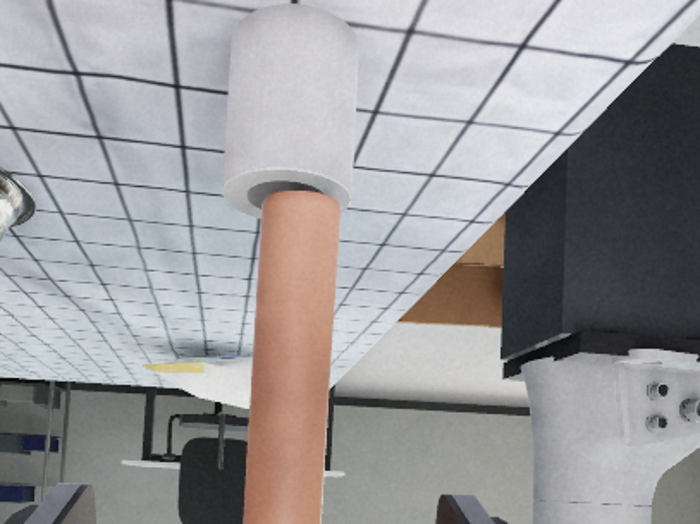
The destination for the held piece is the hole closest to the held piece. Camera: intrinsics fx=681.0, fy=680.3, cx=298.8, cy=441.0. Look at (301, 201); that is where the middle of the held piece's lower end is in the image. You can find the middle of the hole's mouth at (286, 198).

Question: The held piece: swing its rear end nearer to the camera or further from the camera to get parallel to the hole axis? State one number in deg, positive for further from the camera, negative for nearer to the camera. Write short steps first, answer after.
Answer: If it were straight, the held piece would be seen about 67° from end-on
It's seen about 72° from end-on
Its rear end leans 72 - 67 = 5° further from the camera, so its leading end points nearer to the camera
=> -5

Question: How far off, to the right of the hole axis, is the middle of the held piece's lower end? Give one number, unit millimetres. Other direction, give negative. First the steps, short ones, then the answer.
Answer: Leading end at (301, 201), hole at (286, 198)
Gap along the axis ≈ 2.8 mm
Pushed straight in, it lands at (302, 193)
Its miss has a component of 15.0 px to the right
Scale that way ≈ 3.01 px/mm
Offset = 15.0 / 3.01 = 5.0 mm
=> 5.0

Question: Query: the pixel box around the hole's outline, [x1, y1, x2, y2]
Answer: [246, 180, 327, 214]

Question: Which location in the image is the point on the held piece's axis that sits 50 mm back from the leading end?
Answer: (293, 354)

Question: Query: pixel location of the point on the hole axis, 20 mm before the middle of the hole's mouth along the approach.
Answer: (283, 257)

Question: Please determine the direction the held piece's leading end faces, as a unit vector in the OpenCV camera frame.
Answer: [0.06, -1.00, -0.03]

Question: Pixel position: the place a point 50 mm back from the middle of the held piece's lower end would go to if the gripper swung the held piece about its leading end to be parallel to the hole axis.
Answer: (293, 352)

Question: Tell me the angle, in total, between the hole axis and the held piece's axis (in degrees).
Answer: 5 degrees
